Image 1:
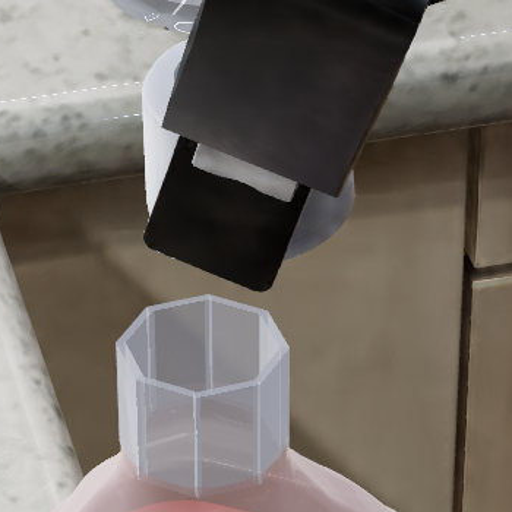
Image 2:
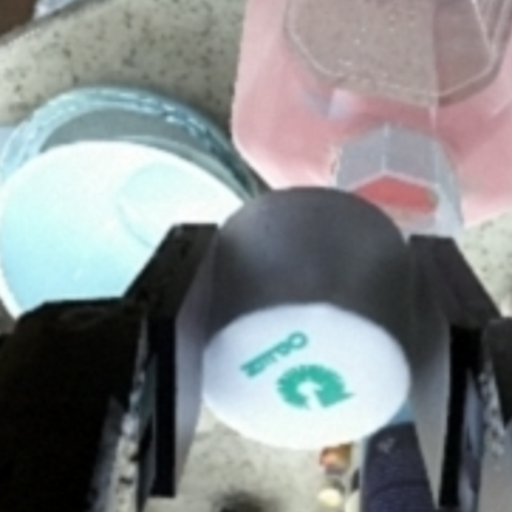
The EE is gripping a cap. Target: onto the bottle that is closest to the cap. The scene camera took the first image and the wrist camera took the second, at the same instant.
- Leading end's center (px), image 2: [309, 266]

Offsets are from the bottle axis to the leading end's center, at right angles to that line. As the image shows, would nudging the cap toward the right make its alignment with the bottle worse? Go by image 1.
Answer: Yes
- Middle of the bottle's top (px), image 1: [202, 344]

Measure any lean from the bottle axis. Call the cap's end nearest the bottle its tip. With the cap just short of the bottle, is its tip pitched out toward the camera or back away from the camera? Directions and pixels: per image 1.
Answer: Back away from the camera

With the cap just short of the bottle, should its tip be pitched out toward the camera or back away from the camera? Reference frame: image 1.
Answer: Out toward the camera
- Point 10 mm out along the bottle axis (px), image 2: [389, 263]

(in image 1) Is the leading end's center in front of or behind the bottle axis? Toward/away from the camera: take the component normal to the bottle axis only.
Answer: Behind
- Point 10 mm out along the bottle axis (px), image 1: [201, 293]
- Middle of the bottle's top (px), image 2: [390, 231]
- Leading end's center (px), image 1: [251, 200]
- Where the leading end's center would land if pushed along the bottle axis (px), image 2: [322, 203]

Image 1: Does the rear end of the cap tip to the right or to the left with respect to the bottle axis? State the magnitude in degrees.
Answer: Left, 5°

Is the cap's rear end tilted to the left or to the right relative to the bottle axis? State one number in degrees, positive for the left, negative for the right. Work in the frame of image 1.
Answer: 5
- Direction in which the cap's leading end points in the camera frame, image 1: [0.11, 0.71, 0.70]
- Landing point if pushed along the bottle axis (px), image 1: [251, 300]
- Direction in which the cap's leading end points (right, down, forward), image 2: [0.00, -0.50, 0.87]
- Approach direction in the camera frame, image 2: [0.09, -0.44, 0.90]
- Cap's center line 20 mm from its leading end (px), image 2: [305, 362]
